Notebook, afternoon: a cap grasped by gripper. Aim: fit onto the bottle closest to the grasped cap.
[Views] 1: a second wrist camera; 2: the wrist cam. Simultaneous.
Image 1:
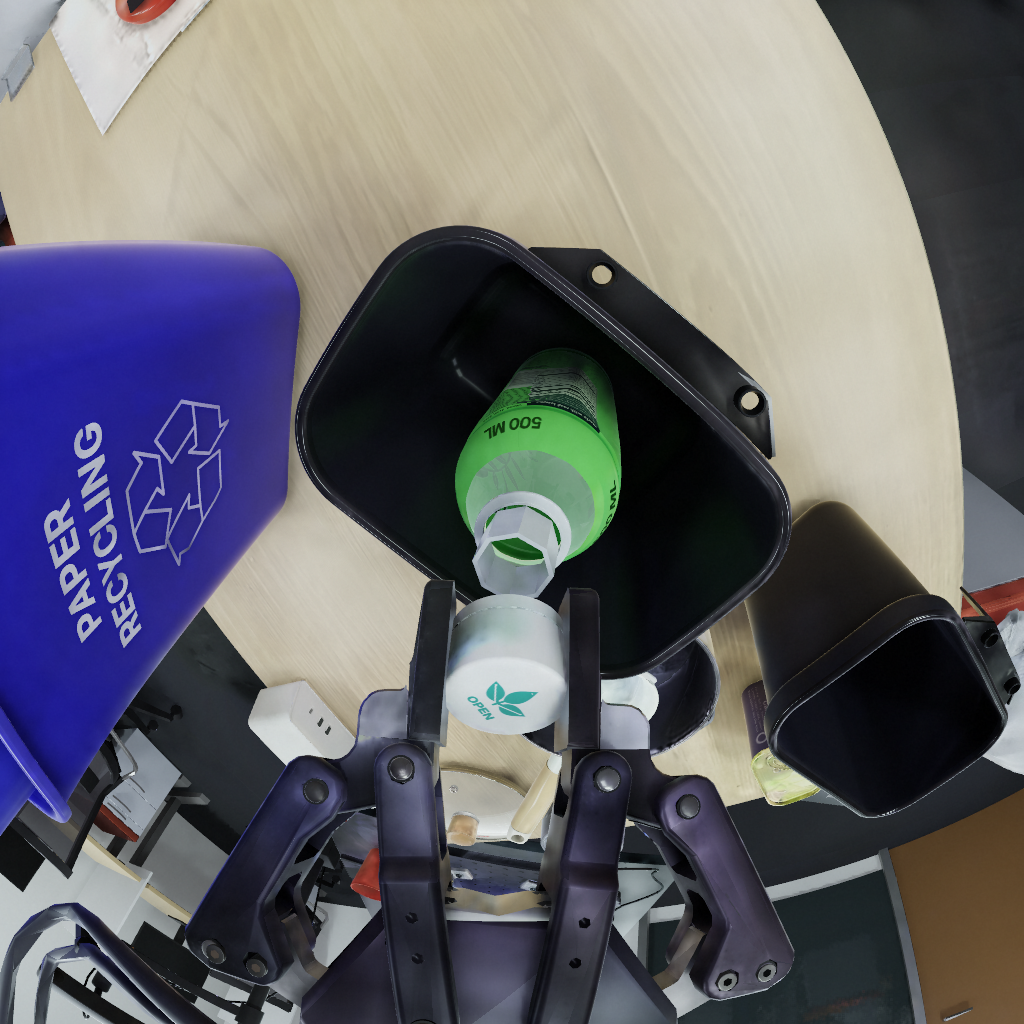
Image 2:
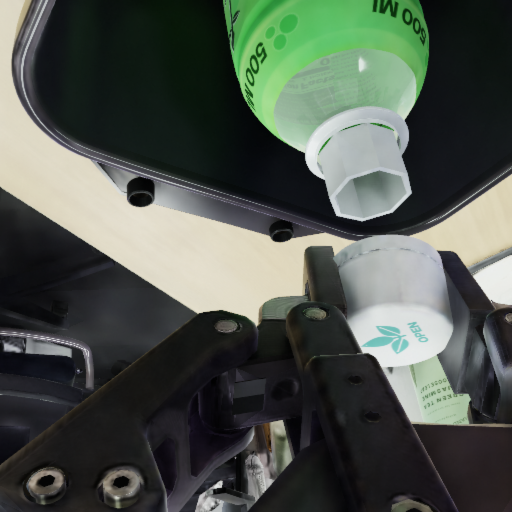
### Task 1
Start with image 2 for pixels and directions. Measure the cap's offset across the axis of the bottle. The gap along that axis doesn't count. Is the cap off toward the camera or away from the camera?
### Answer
toward the camera
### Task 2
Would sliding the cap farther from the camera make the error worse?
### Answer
No
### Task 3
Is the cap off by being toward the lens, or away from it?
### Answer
Toward the lens, 3.6 mm.
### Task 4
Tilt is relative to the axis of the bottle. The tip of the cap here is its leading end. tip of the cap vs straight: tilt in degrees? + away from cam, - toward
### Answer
+7°
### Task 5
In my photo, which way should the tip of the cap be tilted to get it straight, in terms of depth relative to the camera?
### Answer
Toward the camera
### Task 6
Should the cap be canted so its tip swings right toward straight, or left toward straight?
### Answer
Left
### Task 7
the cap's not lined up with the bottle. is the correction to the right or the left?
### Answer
to the right
